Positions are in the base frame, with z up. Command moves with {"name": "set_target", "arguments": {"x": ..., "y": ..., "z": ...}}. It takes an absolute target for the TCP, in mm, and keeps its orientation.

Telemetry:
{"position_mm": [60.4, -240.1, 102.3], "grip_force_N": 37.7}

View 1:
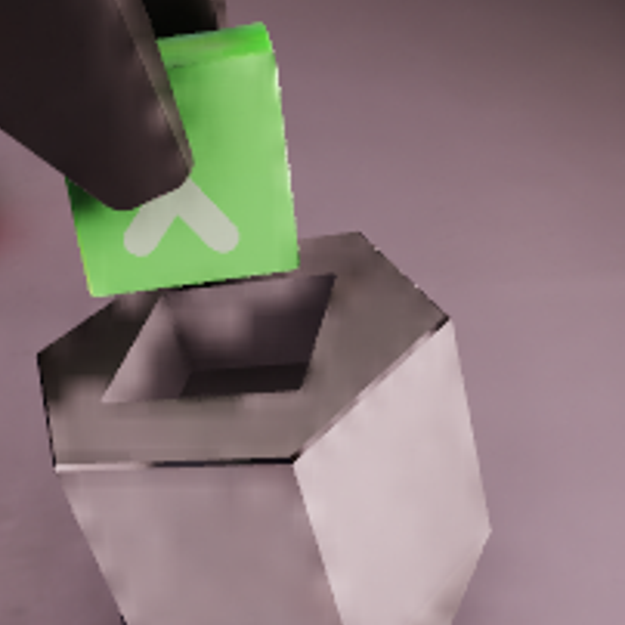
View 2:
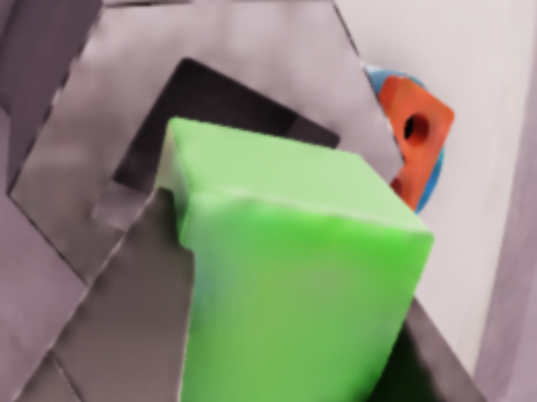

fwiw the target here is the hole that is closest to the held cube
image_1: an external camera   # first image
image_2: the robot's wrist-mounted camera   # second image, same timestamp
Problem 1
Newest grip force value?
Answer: 37.7 N
